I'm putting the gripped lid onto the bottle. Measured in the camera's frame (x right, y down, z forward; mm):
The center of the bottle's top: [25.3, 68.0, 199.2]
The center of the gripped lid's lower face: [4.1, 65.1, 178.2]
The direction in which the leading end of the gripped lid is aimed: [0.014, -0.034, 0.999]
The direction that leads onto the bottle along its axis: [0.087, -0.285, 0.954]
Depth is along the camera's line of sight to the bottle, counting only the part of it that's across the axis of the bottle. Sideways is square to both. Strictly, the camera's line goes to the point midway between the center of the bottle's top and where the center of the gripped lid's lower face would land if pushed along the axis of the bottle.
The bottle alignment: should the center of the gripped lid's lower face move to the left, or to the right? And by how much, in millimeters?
Right, 19.4 mm
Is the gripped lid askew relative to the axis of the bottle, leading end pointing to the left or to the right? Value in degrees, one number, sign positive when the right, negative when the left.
-4
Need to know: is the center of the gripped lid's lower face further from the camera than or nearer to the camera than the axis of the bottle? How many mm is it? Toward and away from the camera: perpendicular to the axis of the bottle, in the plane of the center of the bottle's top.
Nearer, 8.9 mm
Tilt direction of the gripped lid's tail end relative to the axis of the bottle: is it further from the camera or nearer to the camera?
Nearer
